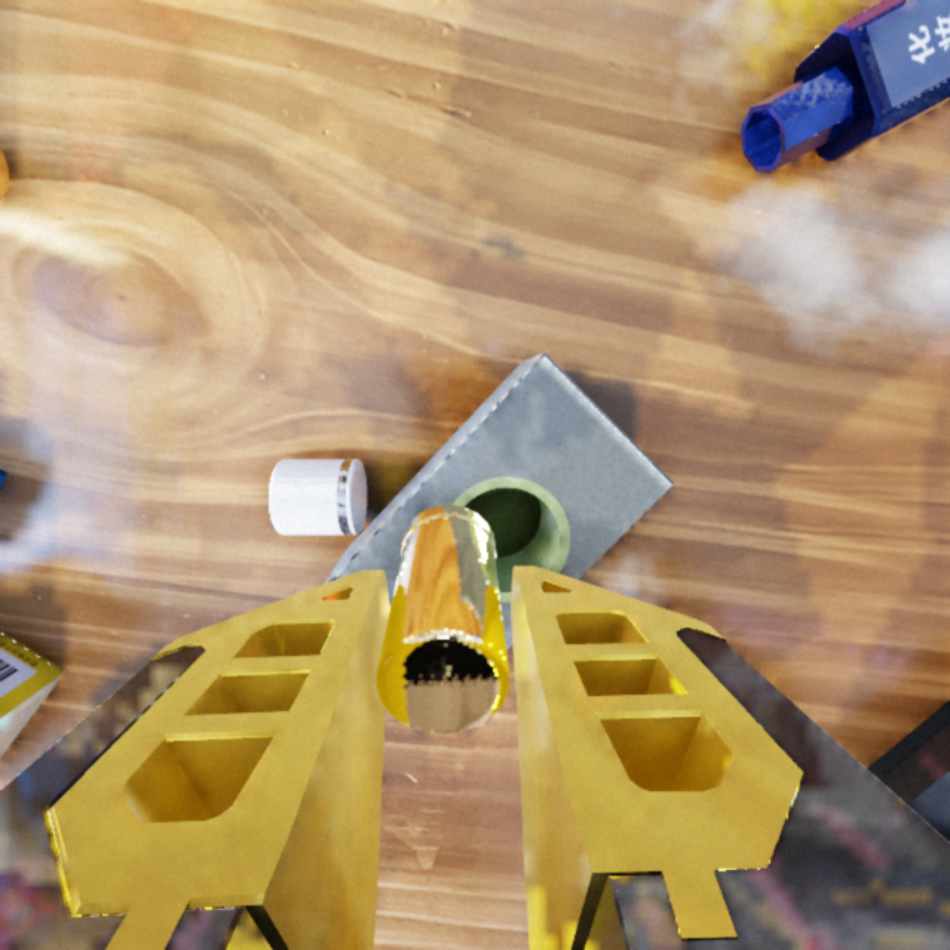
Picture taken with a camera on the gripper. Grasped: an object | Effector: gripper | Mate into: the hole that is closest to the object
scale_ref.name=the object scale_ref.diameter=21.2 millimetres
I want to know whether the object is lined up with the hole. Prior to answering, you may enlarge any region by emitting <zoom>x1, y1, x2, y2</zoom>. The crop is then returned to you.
<zoom>340, 440, 670, 770</zoom>
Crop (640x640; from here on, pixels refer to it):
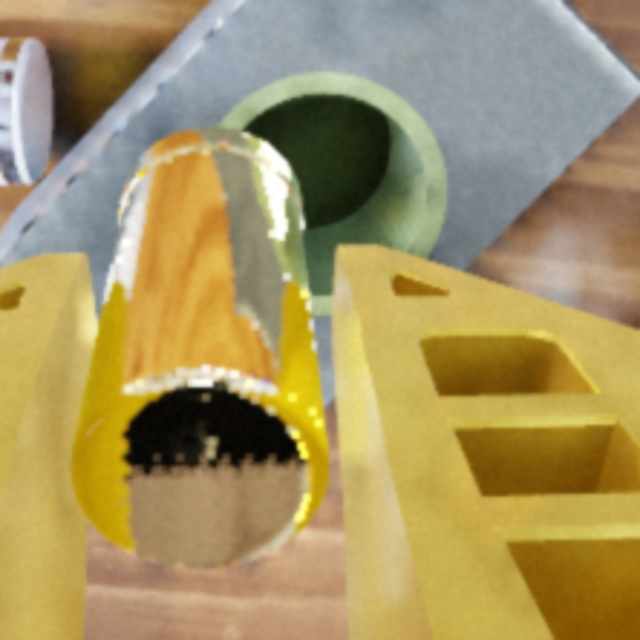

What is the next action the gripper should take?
Swing the object's back end 3° to the right and 13° toward the viewer, pivoting on its leading end. Move the object 13.3 mm to the right and 2.5 mm away from the viewer. Then slide it straight in.

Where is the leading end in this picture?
(211, 206)

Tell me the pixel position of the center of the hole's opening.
(321, 196)

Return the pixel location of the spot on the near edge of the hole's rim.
(305, 94)

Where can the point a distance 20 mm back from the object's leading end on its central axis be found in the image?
(208, 312)

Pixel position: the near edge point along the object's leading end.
(195, 127)

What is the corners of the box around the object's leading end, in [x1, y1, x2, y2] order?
[121, 127, 300, 280]

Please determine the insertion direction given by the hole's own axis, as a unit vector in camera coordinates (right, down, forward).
[-0.05, -0.17, 0.98]

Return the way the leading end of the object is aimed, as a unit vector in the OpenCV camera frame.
[-0.03, -0.39, 0.92]

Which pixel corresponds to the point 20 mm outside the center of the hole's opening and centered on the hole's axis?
(342, 255)

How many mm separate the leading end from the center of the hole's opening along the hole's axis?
4.3 mm

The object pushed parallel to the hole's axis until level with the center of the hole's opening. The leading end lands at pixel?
(212, 195)

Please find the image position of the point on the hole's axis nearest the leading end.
(325, 207)

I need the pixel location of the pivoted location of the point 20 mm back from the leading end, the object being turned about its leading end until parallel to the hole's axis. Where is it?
(210, 271)
